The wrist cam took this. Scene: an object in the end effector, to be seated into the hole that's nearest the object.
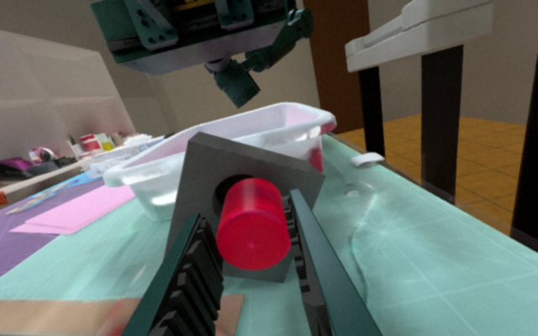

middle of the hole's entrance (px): (240, 201)
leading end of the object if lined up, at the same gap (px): (241, 208)
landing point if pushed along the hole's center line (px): (252, 196)
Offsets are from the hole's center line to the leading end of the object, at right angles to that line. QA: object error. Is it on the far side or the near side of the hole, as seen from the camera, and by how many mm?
Near side, 2.0 mm
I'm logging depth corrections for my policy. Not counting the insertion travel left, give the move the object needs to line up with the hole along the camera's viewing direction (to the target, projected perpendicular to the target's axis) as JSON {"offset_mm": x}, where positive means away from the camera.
{"offset_mm": 2.0}
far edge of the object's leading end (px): (256, 226)
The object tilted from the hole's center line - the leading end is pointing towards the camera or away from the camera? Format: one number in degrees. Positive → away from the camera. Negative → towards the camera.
-5
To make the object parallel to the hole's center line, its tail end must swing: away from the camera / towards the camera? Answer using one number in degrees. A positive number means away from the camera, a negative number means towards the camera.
-5
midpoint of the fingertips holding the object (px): (252, 228)
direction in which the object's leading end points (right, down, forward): [-0.07, -0.39, 0.92]
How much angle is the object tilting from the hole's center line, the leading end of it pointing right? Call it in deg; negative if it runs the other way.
5
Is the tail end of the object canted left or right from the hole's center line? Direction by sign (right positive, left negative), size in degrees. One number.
-5
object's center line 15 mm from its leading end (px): (253, 222)
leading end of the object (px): (253, 203)
